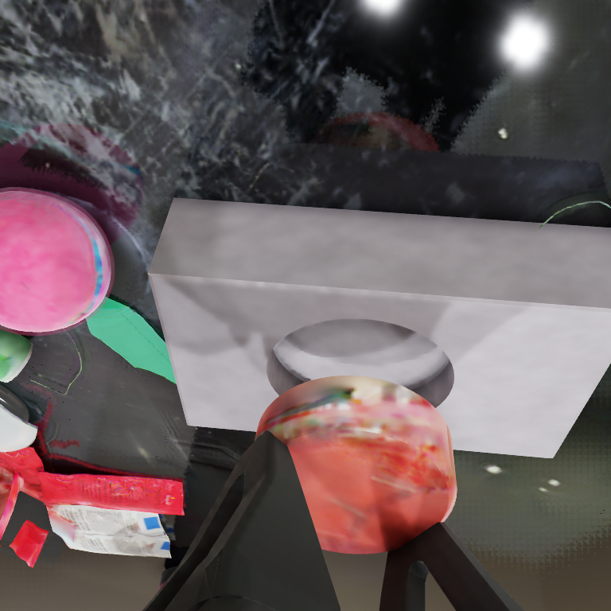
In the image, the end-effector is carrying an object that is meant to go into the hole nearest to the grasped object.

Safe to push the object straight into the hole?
No. Swing the object's tail end 13° to the far side, pivoting on its leading end. Then guide it straight in.
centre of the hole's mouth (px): [358, 377]
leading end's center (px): [353, 442]
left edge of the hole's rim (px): [266, 371]
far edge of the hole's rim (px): [355, 425]
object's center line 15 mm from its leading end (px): [350, 487]
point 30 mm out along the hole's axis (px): [353, 472]
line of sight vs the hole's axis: 56°
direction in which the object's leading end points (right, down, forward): [0.10, -0.59, 0.80]
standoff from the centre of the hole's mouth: 21.3 mm
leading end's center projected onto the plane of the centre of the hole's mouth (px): [357, 377]
